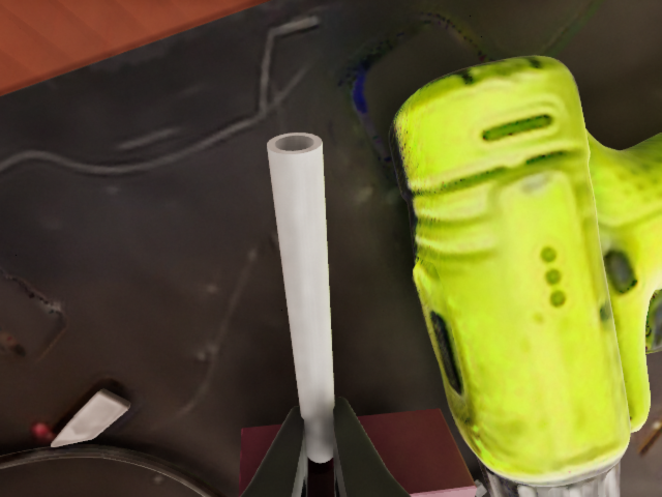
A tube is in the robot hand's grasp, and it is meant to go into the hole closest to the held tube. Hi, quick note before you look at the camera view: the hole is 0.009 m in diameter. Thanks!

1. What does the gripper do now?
Tilt the tube's tail end 3° right and 9° away from the camera, pivoting on its leading end. Move the tube 0.6 mm left and 1.7 mm away from the camera. Then slide it straight in.
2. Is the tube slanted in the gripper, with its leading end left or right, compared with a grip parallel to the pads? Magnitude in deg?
1° right
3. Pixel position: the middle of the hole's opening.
(318, 458)
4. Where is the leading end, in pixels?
(320, 447)
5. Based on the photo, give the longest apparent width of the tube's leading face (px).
32
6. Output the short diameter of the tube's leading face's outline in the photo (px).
30
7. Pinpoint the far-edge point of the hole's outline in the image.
(318, 442)
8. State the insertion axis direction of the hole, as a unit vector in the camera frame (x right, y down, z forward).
[-0.02, 0.89, 0.46]
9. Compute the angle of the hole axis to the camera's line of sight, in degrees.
37
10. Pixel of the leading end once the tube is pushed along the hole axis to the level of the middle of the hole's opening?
(320, 464)
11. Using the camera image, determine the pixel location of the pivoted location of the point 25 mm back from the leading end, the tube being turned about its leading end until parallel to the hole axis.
(322, 370)
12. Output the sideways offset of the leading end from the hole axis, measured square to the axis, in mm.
1.8
